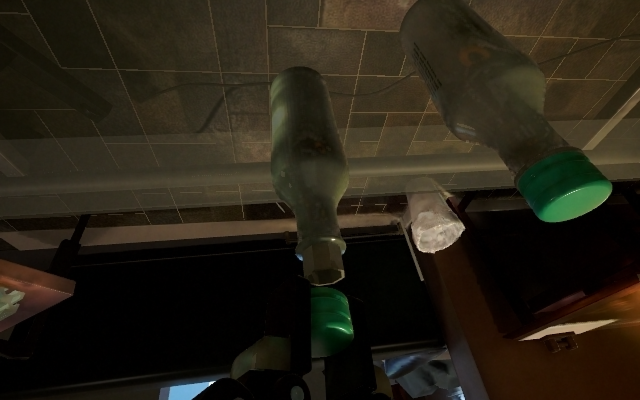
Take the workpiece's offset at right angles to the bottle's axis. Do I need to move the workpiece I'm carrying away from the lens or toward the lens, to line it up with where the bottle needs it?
I need to move it away from the lens.
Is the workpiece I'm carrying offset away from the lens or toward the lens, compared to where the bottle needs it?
It's offset toward the lens.
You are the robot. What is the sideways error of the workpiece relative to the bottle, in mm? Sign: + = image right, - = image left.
-5 mm
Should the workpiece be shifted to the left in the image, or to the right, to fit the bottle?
It should be shifted to the right.
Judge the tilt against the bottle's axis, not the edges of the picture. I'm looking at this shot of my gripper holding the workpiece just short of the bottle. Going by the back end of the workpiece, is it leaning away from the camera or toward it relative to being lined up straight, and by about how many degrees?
Toward the camera, 14°
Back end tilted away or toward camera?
toward
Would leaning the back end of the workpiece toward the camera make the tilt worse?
Yes
